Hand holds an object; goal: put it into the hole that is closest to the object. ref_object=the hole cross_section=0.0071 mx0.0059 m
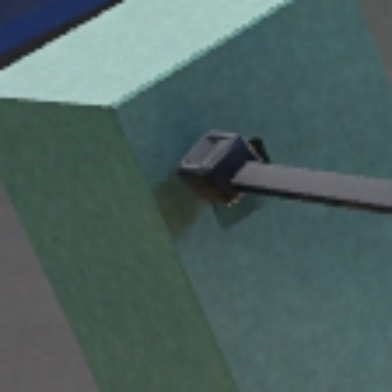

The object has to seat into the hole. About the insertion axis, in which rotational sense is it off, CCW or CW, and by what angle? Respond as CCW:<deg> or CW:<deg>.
CCW:16
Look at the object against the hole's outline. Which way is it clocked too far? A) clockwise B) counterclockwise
B
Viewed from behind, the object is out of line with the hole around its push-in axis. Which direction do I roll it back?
Clockwise
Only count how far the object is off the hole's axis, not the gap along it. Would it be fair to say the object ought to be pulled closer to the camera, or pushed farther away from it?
pushed
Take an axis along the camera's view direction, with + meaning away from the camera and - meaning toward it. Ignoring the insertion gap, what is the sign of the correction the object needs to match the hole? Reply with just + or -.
+
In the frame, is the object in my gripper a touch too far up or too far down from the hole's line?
up
